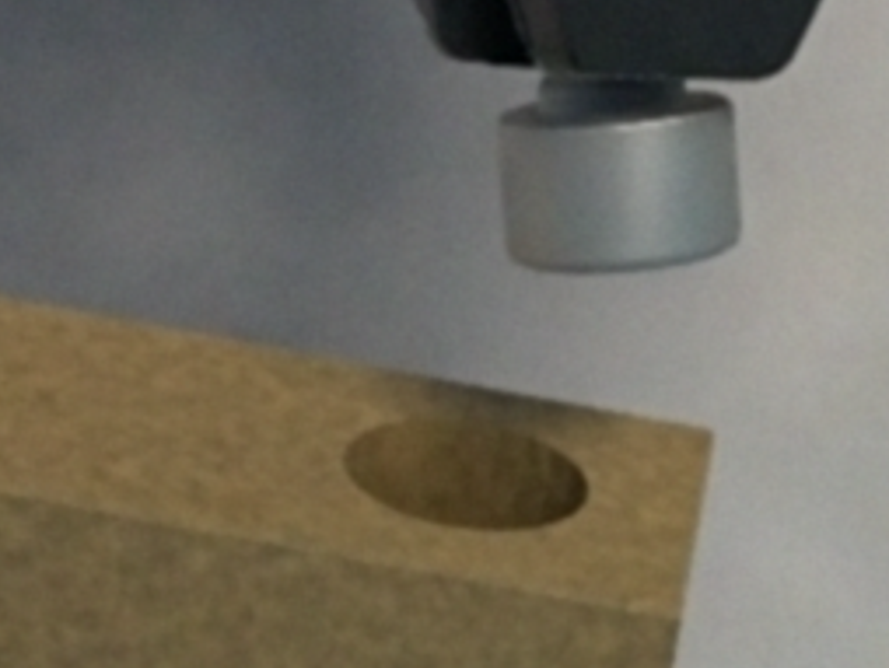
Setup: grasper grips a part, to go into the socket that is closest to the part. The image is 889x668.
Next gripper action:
Tilt the part's rear end 14° right and 11° closer to the camera, pivoting on its leading end. Move the part 7 mm left and 3 mm closer to the camera. Then push it straight in.
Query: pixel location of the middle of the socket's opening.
[466, 473]
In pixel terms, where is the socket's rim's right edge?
[589, 493]
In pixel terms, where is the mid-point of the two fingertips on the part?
[599, 66]
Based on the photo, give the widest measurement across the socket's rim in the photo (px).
250 px
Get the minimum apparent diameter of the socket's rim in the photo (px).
107 px
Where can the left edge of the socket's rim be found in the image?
[343, 453]
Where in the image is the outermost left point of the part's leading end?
[506, 262]
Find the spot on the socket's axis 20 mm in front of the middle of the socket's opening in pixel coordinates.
[516, 133]
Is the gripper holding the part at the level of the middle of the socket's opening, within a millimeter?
no
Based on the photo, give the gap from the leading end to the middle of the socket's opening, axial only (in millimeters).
13 mm
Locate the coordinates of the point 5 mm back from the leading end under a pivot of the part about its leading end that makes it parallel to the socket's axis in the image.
[639, 167]
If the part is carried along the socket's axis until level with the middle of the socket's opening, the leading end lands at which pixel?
[588, 472]
